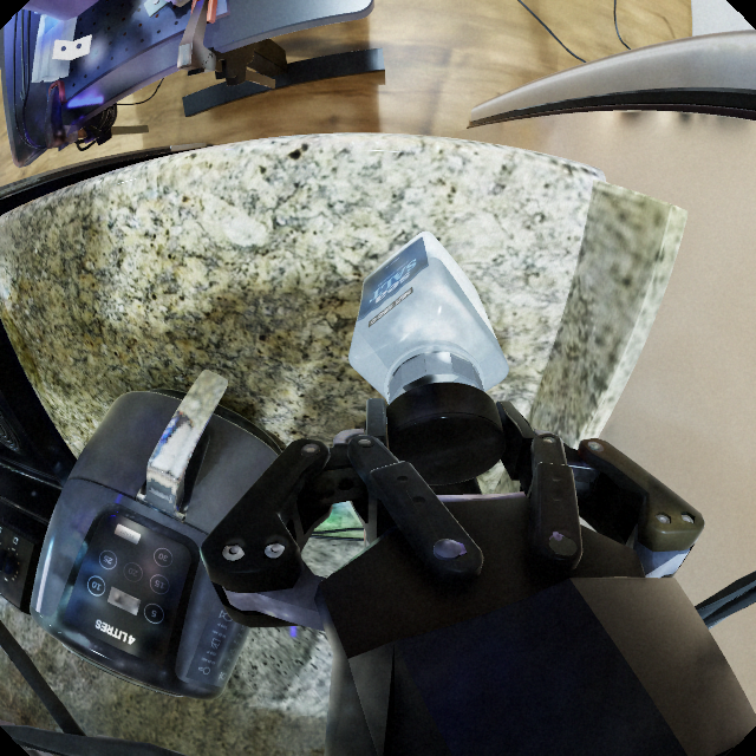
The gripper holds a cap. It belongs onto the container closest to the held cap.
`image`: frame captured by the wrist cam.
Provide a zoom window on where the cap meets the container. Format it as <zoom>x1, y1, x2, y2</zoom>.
<zoom>340, 310, 550, 520</zoom>
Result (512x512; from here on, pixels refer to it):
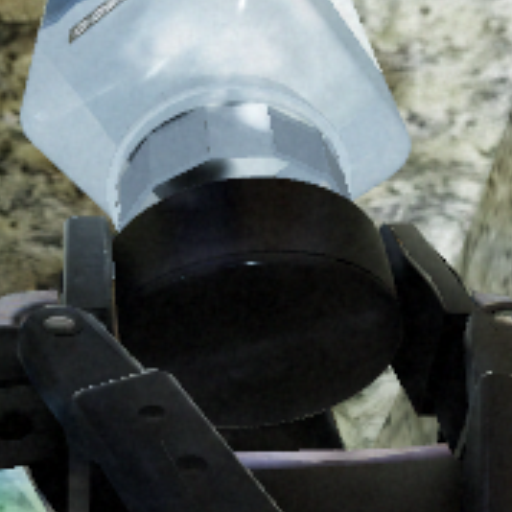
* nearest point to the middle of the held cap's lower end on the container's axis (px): [243, 289]
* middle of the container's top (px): [238, 247]
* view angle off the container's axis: 43°
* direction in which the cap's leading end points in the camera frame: [0.02, -0.71, 0.70]
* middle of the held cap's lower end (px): [244, 275]

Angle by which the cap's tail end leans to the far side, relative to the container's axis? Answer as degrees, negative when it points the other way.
8
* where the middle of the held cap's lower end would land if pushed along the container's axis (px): [239, 233]
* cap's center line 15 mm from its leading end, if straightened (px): [251, 333]

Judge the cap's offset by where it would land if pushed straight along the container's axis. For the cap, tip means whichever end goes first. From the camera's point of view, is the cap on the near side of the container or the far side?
The near side.

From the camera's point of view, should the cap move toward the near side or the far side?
Toward the far side.
